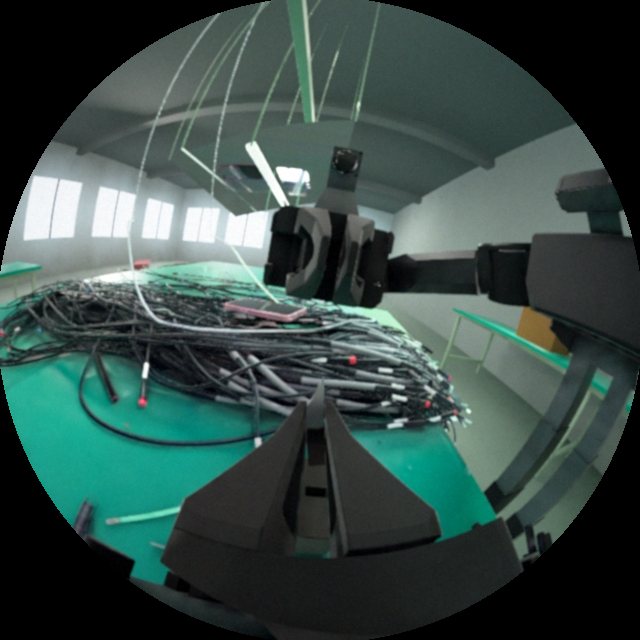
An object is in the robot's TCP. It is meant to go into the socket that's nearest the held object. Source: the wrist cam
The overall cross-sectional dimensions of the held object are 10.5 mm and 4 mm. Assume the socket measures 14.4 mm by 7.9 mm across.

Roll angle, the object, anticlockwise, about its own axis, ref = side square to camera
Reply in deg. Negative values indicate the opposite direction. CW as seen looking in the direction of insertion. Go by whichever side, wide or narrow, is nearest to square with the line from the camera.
4.8
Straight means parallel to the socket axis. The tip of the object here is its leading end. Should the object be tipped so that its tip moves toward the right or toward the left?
Its tip should move toward the left.
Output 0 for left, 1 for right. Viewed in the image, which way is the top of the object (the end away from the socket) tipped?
0
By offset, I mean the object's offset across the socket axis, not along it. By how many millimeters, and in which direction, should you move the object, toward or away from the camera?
5.5 mm toward the camera
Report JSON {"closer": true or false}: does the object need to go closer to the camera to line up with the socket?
{"closer": true}
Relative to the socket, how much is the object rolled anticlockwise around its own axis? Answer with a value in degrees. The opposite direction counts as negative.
7.1
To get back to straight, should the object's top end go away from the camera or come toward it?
Away
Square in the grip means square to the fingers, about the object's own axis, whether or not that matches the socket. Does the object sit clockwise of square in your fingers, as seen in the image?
No
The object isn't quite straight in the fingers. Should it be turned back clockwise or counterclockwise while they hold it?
It should be turned back clockwise, 7.4 degrees.
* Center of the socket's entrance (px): (316, 492)
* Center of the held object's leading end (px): (317, 464)
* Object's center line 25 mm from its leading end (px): (316, 437)
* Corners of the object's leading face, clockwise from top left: (307, 462), (325, 460), (326, 465), (308, 467)
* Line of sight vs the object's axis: 34.1°
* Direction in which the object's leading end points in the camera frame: [0.00, 0.95, 0.32]
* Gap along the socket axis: 22.9 mm
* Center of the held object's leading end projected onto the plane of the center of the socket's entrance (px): (310, 483)
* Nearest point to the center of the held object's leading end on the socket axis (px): (323, 473)
